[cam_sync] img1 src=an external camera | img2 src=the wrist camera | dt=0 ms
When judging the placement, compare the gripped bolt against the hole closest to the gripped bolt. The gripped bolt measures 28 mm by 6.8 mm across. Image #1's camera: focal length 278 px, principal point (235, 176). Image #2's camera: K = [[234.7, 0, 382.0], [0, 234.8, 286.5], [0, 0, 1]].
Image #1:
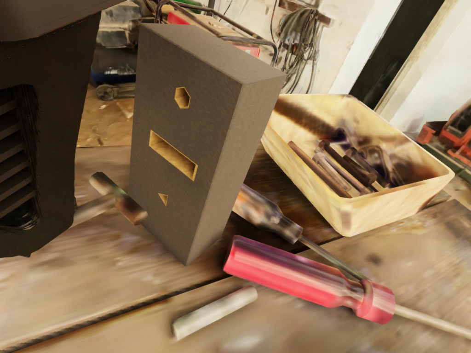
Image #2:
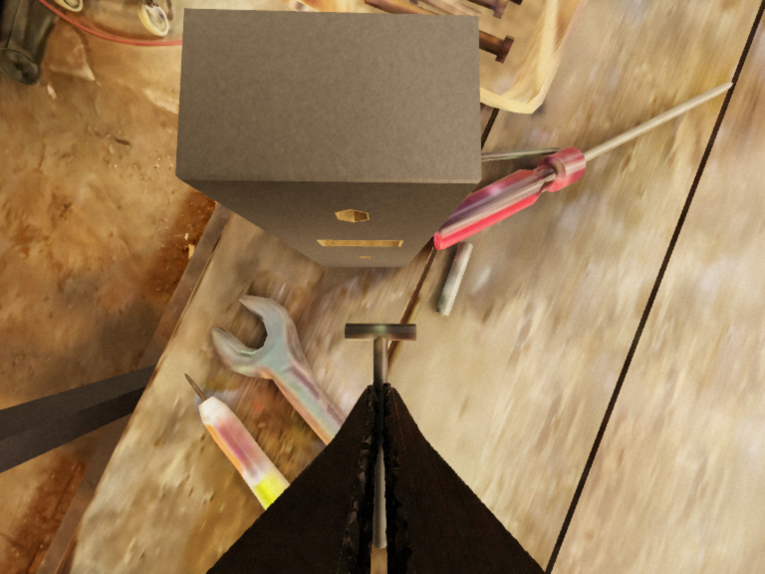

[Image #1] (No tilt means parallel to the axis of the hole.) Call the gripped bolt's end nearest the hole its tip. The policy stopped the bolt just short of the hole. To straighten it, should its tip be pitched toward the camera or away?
Its tip should be pitched toward the camera.

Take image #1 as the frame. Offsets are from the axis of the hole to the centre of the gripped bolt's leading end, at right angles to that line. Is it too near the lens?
Yes

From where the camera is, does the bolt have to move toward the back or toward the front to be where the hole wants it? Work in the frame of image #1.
back

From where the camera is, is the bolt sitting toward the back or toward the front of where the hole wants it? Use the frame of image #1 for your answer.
front

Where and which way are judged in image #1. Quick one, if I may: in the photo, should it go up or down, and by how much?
Up, 7.6 mm
